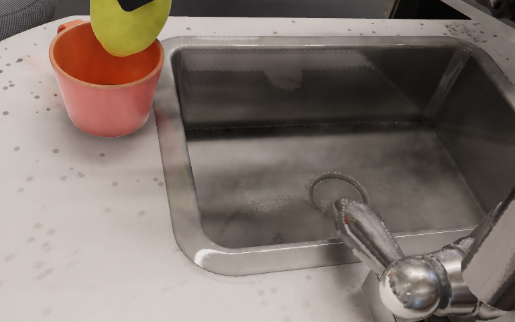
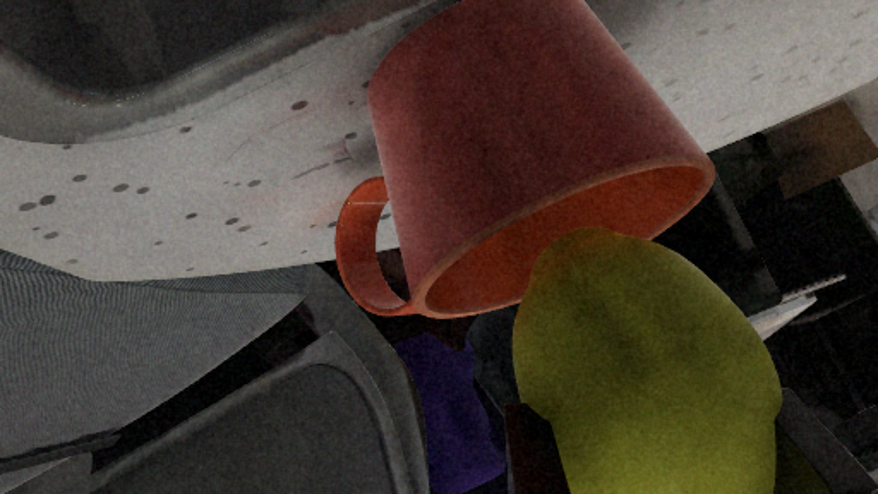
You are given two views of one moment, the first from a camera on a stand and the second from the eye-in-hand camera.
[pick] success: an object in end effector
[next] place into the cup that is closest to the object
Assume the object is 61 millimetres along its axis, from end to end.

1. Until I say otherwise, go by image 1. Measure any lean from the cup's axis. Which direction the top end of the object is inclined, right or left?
It is inclined to the right.
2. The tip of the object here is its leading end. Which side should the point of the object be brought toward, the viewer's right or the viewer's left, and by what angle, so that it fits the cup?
The viewer's right, 12°
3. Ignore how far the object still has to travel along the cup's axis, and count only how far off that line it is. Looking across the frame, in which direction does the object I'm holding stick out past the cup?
To the right.
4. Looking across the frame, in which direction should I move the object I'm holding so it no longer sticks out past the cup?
To the left.
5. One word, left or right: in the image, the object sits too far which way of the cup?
right
